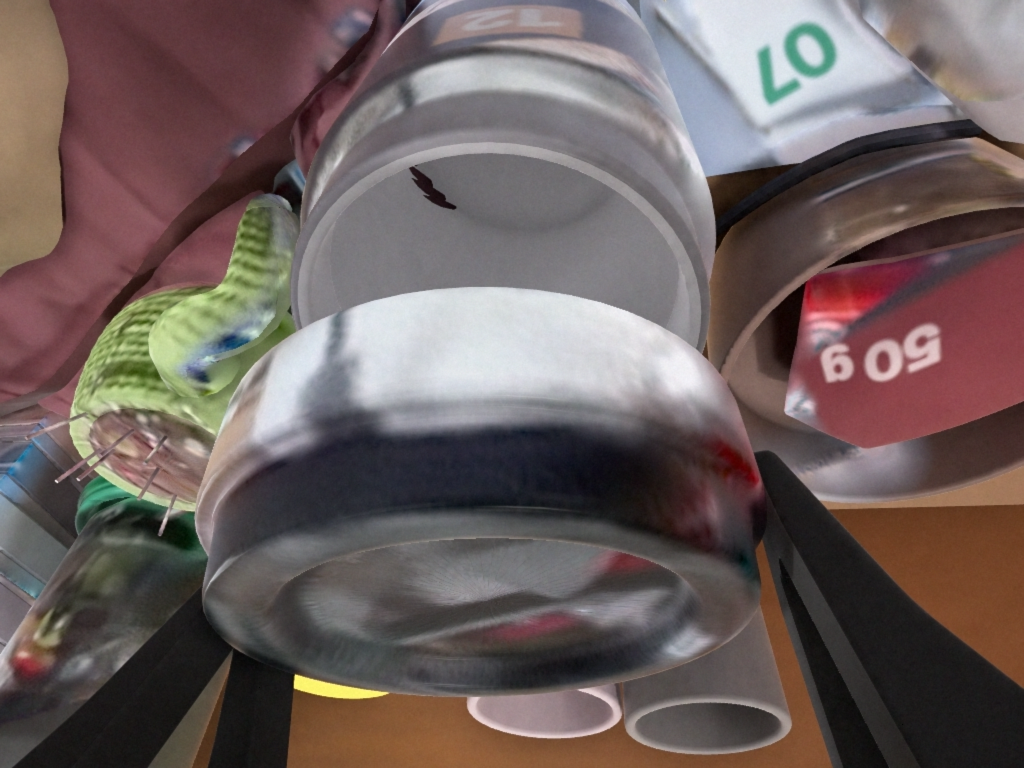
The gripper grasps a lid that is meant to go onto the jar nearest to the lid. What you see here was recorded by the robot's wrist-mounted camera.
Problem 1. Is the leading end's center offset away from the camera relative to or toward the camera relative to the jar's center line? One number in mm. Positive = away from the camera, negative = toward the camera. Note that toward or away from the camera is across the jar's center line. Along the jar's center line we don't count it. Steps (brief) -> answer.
Leading end at (486, 469), jar at (497, 338)
Gap along the axis ≈ 25.8 mm
Pushed straight on, it lands at (498, 369)
Its miss has a component of 30.4 px away from the camera
Scale that way ≈ 3.78 px/mm
Offset = 30.4 / 3.78 = 8.0 mm
Answer: 8.0
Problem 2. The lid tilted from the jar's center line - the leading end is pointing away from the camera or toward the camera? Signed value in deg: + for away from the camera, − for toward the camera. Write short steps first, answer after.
If it were straight, the lid would be seen about 52° from end-on
It's seen about 58° from end-on
Its rear end leans 58 - 52 = 6° away from the camera, so its leading end points toward the camera
Answer: -6
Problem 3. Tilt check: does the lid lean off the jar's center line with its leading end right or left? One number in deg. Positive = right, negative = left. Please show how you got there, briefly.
Leading end at (486, 469)
20 mm back along its center line: (486, 581)
If it were straight, that would be at (475, 573)
The difference has a component of 12.5 px right
At about 6.6 px/mm, that's 12.5 / 6.6 = 1.9 mm
Its rear end leans asin(1.9 / 20) = 5° that way, so its leading end points left
Answer: -5
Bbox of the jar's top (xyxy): [287, 135, 712, 468]
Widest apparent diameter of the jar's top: 425 px
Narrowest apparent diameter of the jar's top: 330 px
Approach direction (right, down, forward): [0.06, -0.69, 0.72]
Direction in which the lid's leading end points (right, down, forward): [-0.03, -0.77, 0.64]
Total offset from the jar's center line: 8.1 mm
